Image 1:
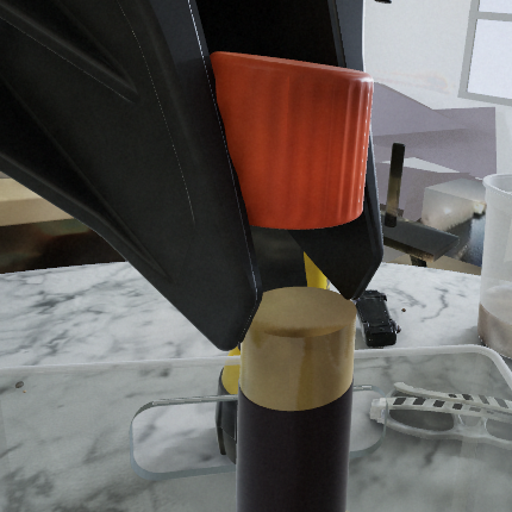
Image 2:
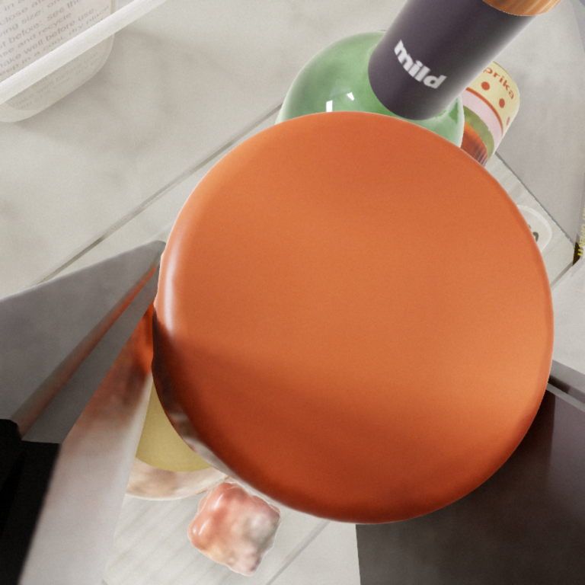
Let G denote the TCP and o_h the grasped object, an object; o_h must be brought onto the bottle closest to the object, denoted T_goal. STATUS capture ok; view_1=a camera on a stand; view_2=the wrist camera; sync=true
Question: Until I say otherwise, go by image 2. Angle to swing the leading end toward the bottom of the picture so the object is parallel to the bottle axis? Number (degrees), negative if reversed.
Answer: -1
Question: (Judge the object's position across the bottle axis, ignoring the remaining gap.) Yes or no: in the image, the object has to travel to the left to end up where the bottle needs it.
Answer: Yes
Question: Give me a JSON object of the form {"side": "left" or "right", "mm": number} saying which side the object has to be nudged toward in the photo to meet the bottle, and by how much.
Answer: {"side": "left", "mm": 7.4}
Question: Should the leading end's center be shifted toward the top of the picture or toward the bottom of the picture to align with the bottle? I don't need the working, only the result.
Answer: Down
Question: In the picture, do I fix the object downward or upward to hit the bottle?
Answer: Fix it downward in the picture.
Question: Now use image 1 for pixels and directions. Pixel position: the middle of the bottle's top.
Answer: (301, 309)
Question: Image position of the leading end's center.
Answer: (287, 204)
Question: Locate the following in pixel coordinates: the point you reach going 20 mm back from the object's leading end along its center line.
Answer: (294, 75)
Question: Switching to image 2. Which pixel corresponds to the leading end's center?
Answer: (287, 347)
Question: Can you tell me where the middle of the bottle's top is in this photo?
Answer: (188, 383)
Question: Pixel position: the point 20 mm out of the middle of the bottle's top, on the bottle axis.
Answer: (200, 375)
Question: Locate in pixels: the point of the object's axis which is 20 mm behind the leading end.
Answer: (365, 305)
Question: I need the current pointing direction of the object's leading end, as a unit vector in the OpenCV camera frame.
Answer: [-0.23, 0.20, 0.95]
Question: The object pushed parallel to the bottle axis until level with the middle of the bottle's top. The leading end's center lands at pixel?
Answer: (249, 364)
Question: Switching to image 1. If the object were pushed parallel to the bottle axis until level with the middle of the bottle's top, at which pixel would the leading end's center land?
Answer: (282, 328)
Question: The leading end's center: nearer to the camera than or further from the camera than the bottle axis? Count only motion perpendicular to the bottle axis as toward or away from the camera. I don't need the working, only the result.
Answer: Nearer
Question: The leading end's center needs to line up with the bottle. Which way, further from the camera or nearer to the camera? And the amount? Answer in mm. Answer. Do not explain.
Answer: Further, 7.1 mm
